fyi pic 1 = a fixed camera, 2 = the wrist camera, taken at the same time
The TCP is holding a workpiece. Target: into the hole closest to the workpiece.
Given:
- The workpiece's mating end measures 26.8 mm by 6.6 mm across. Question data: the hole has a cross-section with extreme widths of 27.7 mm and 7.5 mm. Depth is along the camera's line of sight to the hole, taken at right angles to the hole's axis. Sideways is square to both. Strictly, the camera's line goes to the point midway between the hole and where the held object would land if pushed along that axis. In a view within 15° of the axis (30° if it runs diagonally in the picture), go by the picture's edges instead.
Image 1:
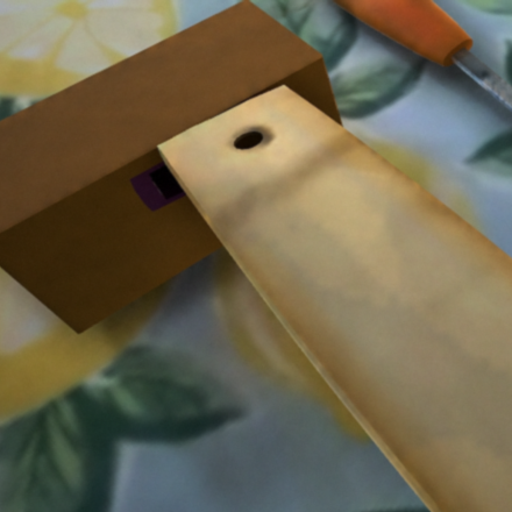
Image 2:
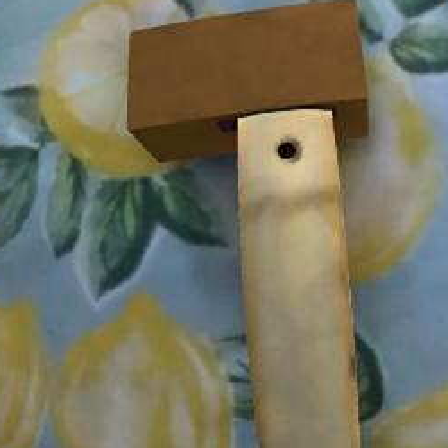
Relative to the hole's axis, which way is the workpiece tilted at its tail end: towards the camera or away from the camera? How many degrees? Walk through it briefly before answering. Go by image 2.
If it were straight, the workpiece would be seen about 65° from end-on
It's seen about 60° from end-on
Its tail end leans 65 - 60 = 5° towards the camera, so its leading end points away from the camera
Final answer: Towards, 5 degrees

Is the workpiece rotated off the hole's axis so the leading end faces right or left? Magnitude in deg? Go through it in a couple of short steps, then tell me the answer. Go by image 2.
Leading end at (282, 114)
50 mm back along its center line: (296, 288)
If it were straight, that would be at (296, 291)
The difference has a component of 0.1 px left
At about 3.89 px/mm, that's 0.1 / 3.89 = 0.0 mm
Its tail end leans asin(0.0 / 50) = 0° that way
Final answer: 0 degrees

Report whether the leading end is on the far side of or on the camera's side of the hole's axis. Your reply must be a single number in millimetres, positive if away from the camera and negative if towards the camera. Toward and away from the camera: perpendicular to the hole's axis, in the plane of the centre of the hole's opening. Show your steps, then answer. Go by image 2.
Image 2: leading end at (282, 114), hole at (277, 119)
Image 1: leading end at (223, 127), hole at (221, 153)
Let g be the gap along the axis, d the offset away from image 2's camera, and s the offset to the right in image 2
s ≈ 1.7 mm
In image 2 it looks -1.3 mm out along the axis: 0.91 g + 0.42 d = -1.3
In image 1 it looks -3.3 mm out along the axis: 0.59 g + 0.77 d + 0.25 s = -3.3
Solving: g = 1.2 mm, d = -5.8 mm
Final answer: -5.8

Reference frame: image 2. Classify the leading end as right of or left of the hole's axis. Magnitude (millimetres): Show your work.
Leading end at (282, 114), hole at (277, 119)
Gap along the axis ≈ 1.3 mm
Pushed straight in, it lands at (282, 110)
Its miss has a component of 5.9 px right
Scale that way ≈ 3.52 px/mm
Offset = 5.9 / 3.52 = 1.7 mm
Final answer: Right, 1.7 mm

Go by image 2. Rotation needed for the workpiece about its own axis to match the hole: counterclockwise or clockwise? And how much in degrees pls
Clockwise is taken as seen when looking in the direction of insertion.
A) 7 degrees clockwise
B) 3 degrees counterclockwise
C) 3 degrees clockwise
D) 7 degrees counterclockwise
B

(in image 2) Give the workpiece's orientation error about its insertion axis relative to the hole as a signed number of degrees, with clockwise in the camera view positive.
3°
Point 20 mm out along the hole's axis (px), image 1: (268, 206)
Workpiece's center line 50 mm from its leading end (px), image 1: (369, 269)
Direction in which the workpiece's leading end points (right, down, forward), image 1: [-0.58, -0.54, 0.61]
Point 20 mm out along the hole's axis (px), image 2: (281, 184)
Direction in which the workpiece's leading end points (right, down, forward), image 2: [-0.10, -0.97, 0.22]
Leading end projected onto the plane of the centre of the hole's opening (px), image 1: (220, 123)

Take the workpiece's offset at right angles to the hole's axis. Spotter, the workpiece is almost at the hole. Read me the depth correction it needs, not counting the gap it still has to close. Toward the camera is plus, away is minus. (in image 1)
-5.0 mm
